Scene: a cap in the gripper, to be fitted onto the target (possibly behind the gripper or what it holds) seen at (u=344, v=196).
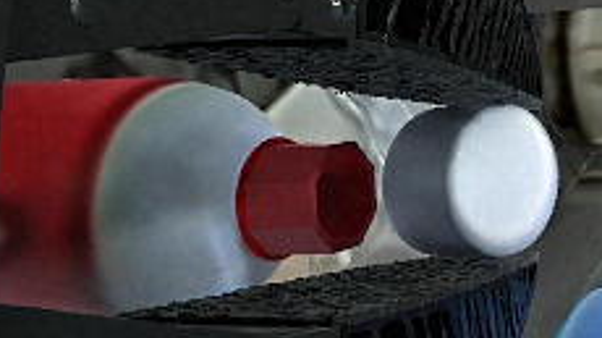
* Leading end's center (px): x=438, y=181
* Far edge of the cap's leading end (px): x=492, y=179
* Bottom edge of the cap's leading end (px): x=436, y=256
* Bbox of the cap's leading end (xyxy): [377, 107, 492, 256]
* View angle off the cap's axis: 43°

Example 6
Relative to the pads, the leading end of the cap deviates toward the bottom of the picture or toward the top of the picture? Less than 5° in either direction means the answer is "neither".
neither

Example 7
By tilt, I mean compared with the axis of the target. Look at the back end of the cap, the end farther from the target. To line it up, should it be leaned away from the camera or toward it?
Away

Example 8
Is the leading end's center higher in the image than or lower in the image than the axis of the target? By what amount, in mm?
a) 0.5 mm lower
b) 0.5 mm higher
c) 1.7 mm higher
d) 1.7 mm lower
c

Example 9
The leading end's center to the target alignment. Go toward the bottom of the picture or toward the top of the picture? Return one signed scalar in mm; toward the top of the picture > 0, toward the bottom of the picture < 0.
-1.7
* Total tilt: 17°
